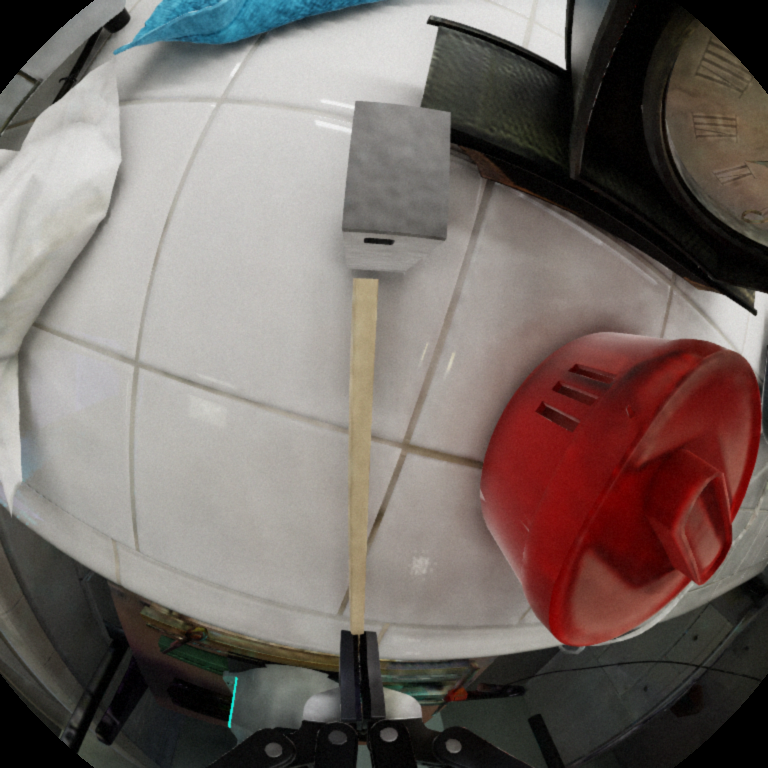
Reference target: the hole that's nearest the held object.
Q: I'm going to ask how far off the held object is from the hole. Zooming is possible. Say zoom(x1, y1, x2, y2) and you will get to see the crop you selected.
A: zoom(200, 130, 490, 420)
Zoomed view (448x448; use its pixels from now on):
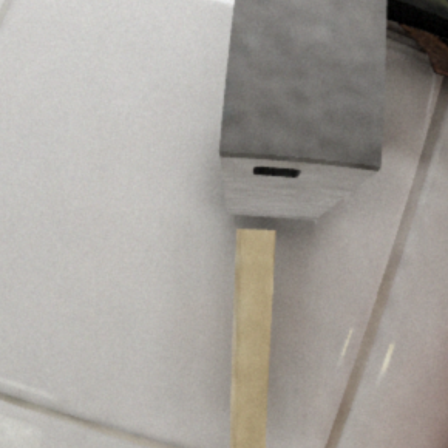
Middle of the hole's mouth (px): (276, 172)
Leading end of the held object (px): (256, 229)
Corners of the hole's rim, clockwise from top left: (253, 165), (302, 169), (297, 178), (252, 174)
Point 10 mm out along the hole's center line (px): (271, 247)
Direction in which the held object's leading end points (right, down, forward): [0.06, -0.94, -0.33]
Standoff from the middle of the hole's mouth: 8.0 mm
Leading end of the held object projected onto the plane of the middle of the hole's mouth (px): (260, 166)
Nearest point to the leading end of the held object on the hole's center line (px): (272, 232)
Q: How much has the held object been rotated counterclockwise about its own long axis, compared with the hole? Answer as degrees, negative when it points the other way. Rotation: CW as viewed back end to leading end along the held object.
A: -10
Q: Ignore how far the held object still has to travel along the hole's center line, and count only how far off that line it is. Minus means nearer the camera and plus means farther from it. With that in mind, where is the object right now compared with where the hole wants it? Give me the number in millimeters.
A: -2.5 mm
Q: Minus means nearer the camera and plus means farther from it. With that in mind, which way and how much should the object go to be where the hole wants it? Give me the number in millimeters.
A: +2.5 mm
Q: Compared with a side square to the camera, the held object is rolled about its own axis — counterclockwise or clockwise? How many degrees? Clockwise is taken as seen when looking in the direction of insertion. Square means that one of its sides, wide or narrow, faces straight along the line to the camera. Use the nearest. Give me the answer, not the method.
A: 12° clockwise
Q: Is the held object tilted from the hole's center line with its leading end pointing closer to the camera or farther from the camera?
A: Closer
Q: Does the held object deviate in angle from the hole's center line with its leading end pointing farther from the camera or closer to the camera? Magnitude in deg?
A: 7° closer
